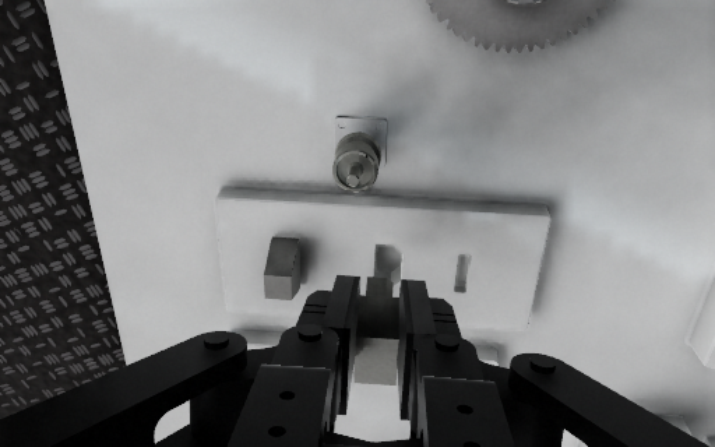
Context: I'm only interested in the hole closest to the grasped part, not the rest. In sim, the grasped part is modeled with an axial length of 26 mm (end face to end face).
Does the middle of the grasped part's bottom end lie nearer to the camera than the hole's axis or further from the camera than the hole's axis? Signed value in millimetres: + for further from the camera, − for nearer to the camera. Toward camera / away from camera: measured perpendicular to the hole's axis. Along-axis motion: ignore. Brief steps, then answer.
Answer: Leading end at (379, 296), hole at (388, 267)
Gap along the axis ≈ 25.4 mm
Pushed straight in, it lands at (382, 254)
Its miss has a component of 12.3 px nearer to the camera
Scale that way ≈ 2.35 px/mm
Offset = 12.3 / 2.35 = 5.2 mm
=> -5.2
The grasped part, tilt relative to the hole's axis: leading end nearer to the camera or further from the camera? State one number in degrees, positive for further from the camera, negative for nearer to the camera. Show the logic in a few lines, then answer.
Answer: If it were straight, the grasped part would be seen about 36° from end-on
It's seen about 46° from end-on
Its back end leans 46 - 36 = 10° further from the camera, so its leading end points nearer to the camera
=> -10
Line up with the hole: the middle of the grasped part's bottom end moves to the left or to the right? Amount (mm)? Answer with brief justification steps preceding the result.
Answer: Leading end at (379, 296), hole at (388, 267)
Gap along the axis ≈ 25.4 mm
Pushed straight in, it lands at (382, 254)
Its miss has a component of 6.6 px to the left
Scale that way ≈ 2.77 px/mm
Offset = 6.6 / 2.77 = 2.4 mm
=> 2.4 mm right
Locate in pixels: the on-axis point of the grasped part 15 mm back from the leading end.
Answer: (377, 332)
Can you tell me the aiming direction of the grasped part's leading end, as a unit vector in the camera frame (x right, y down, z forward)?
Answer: [0.07, -0.63, 0.78]
